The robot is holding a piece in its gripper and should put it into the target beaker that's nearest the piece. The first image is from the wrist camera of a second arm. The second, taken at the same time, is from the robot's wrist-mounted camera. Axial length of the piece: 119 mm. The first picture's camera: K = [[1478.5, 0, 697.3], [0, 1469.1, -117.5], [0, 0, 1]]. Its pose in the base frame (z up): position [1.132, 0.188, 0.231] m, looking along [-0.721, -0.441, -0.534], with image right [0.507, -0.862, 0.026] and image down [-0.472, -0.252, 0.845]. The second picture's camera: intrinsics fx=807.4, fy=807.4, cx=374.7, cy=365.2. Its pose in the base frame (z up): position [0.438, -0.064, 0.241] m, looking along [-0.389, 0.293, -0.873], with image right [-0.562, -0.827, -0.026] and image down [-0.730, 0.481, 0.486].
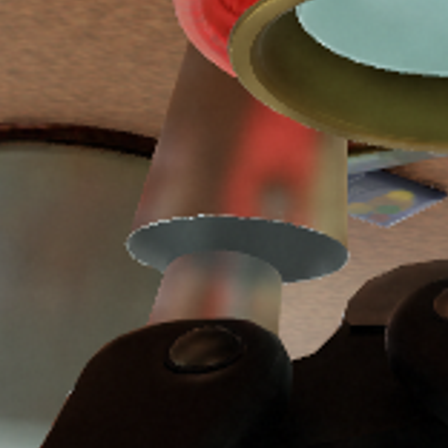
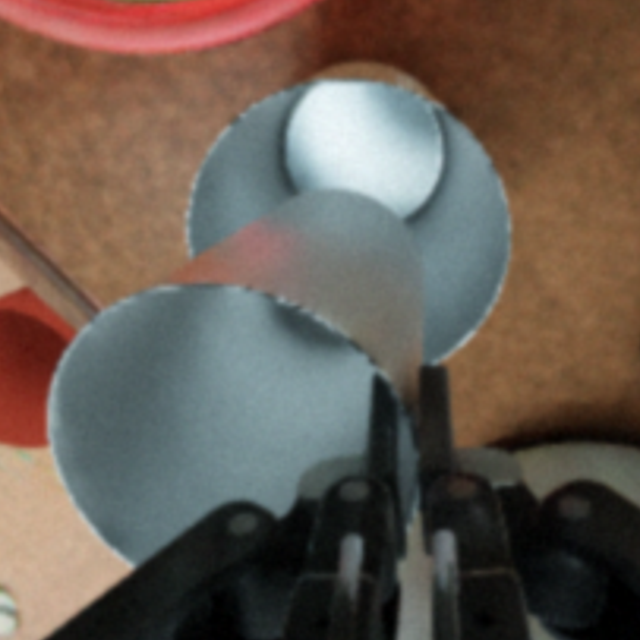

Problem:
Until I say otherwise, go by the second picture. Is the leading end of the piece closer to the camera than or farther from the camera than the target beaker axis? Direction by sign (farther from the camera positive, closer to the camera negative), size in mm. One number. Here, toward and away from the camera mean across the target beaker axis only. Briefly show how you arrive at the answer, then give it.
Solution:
The second picture: leading end at [339, 271], target beaker at [348, 247]
The first picture: leading end at [225, 272], target beaker at [239, 252]
Let g be the gap along the axis, d the offset away from the second picture's camera, and s the offset to the right in the second picture
s ≈ -1.6 mm
In the second picture it looks 8.4 mm out along the axis: 0.36 g + 0.93 d + 0.01 s = 8.4
In the first picture it looks 10.2 mm out along the axis: 0.95 g + 0.17 d + 0.26 s = 10.2
Solving: g = 10.3 mm, d = 5.1 mm
Answer: 5.1
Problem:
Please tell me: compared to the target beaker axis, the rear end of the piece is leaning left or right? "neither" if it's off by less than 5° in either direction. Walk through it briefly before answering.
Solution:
Leading end at [339, 271]
50 mm back along its center line: [305, 330]
If it were straight, that would be at [328, 338]
The difference has a component of 23.4 px left
At about 3.54 px/mm, that's 23.4 / 3.54 = 6.6 mm
Its rear end leans asin(6.6 / 50) = 8° that way, so its leading end points right
Answer: left
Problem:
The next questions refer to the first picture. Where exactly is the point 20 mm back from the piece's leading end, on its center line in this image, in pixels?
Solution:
[218, 308]
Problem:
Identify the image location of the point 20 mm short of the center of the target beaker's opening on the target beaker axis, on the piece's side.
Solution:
[233, 290]
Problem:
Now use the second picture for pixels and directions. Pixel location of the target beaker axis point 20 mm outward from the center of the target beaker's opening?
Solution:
[344, 269]
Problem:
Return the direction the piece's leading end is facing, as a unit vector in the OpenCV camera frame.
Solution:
[0.15, -0.44, 0.89]
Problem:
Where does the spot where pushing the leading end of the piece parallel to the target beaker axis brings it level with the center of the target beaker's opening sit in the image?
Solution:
[341, 259]
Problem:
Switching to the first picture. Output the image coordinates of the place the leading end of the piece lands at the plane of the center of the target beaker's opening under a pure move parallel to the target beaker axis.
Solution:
[228, 252]
